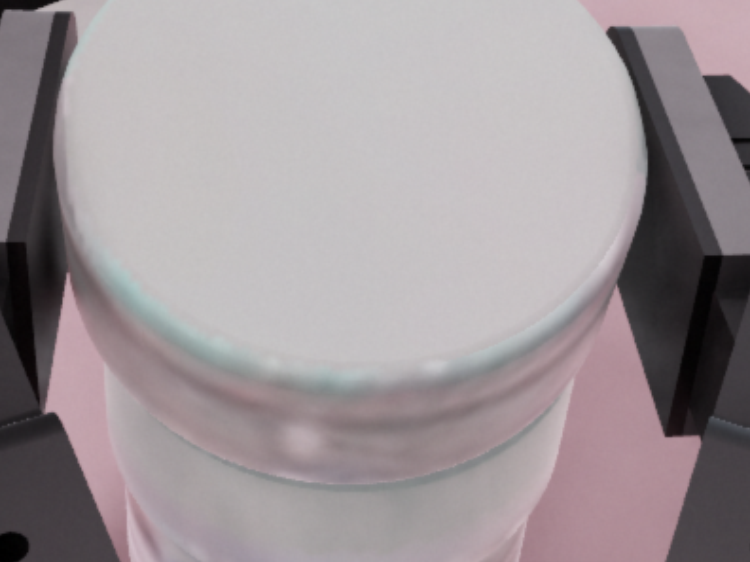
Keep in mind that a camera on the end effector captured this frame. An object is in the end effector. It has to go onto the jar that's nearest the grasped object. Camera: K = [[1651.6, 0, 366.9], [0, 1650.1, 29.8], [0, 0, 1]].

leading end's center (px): (342, 229)
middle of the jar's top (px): (344, 288)
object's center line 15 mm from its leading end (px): (351, 144)
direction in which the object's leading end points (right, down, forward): [-0.07, 0.63, 0.77]
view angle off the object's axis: 33°
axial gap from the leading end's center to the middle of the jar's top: 9.0 mm
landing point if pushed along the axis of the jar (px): (337, 289)
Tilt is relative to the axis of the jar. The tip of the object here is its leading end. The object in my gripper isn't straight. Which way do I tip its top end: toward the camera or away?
Away from the camera.
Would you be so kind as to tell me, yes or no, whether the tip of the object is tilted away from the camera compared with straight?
Yes
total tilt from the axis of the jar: 12°
